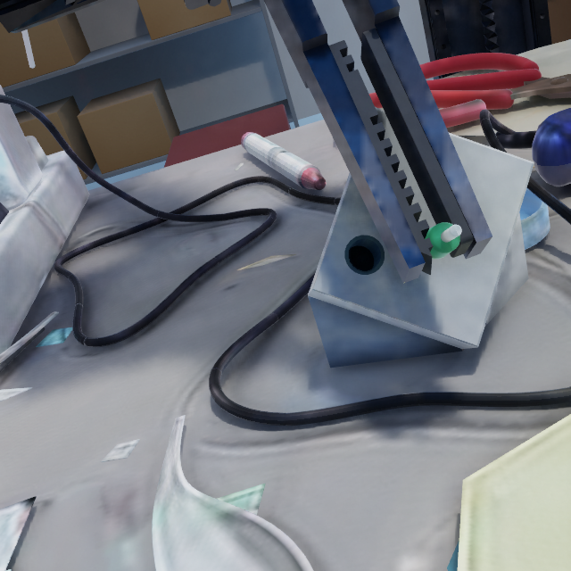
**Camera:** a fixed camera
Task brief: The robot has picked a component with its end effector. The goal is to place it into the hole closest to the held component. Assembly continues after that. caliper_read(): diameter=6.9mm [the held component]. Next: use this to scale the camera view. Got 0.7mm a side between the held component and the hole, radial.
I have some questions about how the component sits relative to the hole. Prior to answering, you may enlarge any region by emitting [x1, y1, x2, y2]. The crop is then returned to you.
[320, 170, 500, 350]
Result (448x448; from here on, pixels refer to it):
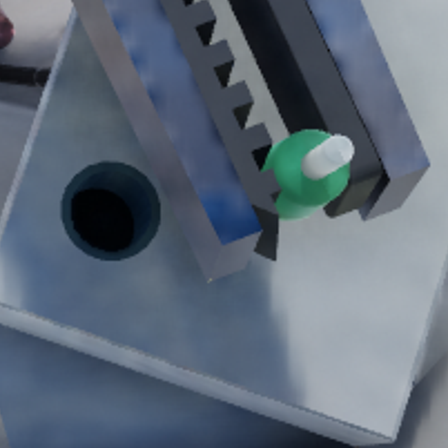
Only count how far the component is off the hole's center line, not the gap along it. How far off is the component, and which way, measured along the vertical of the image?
1.8 mm toward the bottom
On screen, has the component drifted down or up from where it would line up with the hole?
Down
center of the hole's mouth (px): [110, 210]
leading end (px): [287, 183]
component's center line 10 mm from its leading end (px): [317, 163]
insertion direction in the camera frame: [-0.05, 0.12, 0.99]
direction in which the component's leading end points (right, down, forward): [-0.03, 0.10, 0.99]
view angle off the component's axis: 17 deg
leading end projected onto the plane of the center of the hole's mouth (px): [220, 229]
